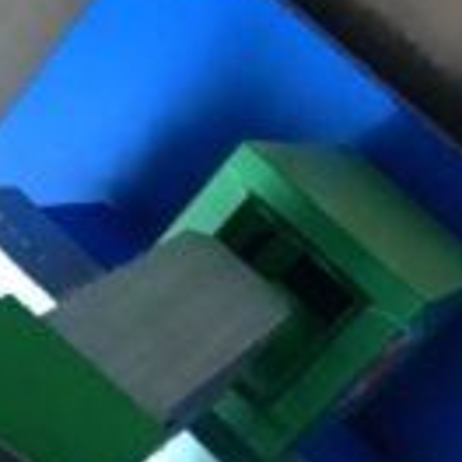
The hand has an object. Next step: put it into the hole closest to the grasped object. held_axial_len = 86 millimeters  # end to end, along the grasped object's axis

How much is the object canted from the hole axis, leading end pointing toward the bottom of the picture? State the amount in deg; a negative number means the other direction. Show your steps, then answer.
Leading end at (220, 304)
30 mm back along its center line: (105, 385)
If it were straight, that would be at (127, 330)
The difference has a component of 47.5 px toward the bottom of the picture
At about 10.73 px/mm, that's 47.5 / 10.73 = 4.4 mm
Its tail end leans asin(4.4 / 30) = 8° that way, so its leading end points toward the top of the picture
Answer: -8
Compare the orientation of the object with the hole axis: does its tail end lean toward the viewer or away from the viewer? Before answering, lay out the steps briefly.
If it were straight, the object would be seen about 17° from end-on
It's seen about 25° from end-on
Its tail end leans 25 - 17 = 8° away from the viewer, so its leading end points toward the viewer
Answer: away
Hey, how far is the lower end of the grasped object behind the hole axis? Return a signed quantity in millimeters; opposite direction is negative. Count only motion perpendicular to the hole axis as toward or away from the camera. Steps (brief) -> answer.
Leading end at (220, 304), hole at (257, 304)
Gap along the axis ≈ 1.8 mm
Pushed straight in, it lands at (225, 302)
Its miss has a component of 30.0 px away from the viewer
Scale that way ≈ 9.12 px/mm
Offset = 30.0 / 9.12 = 3.3 mm
Answer: 3.3
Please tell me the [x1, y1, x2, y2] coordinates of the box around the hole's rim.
[154, 196, 367, 410]
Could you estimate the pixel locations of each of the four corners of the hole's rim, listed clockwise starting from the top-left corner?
(252, 196), (367, 299), (261, 410), (154, 309)
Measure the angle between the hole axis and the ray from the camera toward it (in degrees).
16 deg
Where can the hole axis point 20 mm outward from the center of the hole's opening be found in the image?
(202, 321)
